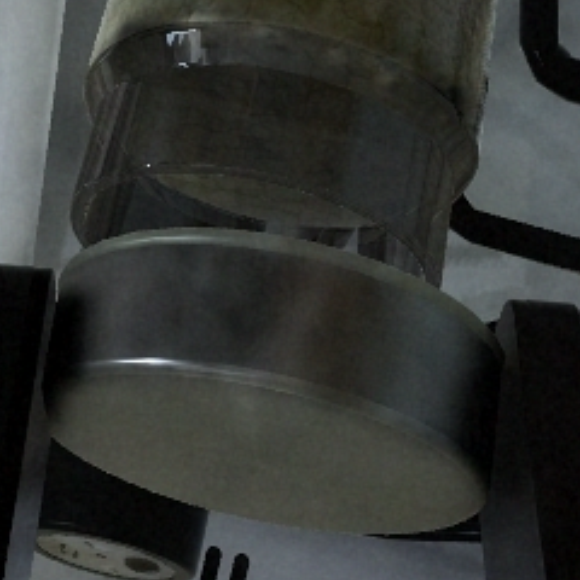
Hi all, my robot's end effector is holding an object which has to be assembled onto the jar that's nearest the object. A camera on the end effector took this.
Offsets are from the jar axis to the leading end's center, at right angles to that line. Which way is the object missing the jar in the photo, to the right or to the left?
It's missing it to the right.
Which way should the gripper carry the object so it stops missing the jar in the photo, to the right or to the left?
It should carry it to the left.
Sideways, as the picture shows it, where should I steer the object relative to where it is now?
Further left
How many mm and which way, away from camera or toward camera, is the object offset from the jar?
2.9 mm away from the camera.
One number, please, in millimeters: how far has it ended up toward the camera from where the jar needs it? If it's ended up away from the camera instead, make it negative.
-2.9 mm
